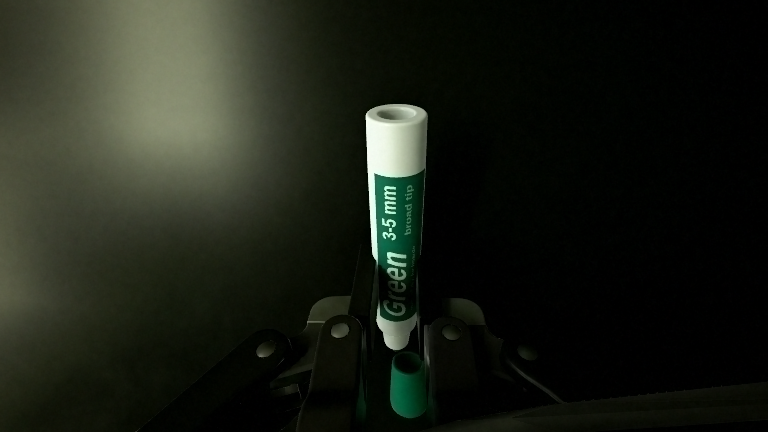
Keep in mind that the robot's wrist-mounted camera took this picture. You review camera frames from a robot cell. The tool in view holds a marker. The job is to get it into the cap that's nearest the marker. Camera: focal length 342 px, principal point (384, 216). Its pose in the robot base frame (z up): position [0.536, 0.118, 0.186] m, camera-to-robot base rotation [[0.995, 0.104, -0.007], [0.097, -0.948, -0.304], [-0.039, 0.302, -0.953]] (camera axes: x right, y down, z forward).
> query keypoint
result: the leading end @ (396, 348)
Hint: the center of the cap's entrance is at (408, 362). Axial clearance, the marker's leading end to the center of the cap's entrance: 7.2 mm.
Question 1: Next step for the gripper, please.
Swing the marker's tail end 18° farther from the camera, pivoting on its leading end. Shift the marker 5.7 mm right. Then slide it straight in.
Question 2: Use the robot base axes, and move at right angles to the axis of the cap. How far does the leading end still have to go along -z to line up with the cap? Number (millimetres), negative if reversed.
-0.2
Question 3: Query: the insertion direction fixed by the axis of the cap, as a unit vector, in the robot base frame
[0.11, -0.99, 0.00]
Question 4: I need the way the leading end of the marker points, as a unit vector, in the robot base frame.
[0.10, -0.95, -0.30]
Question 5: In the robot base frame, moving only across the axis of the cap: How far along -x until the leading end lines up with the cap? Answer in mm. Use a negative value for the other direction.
-5.6
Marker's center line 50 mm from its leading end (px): (396, 271)
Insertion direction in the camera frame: [0.01, 0.95, 0.30]
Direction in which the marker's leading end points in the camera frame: [0.02, 0.82, 0.58]
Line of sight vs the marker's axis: 33°
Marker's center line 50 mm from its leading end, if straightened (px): (396, 250)
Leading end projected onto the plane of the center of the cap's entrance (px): (396, 361)
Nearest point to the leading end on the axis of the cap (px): (408, 349)
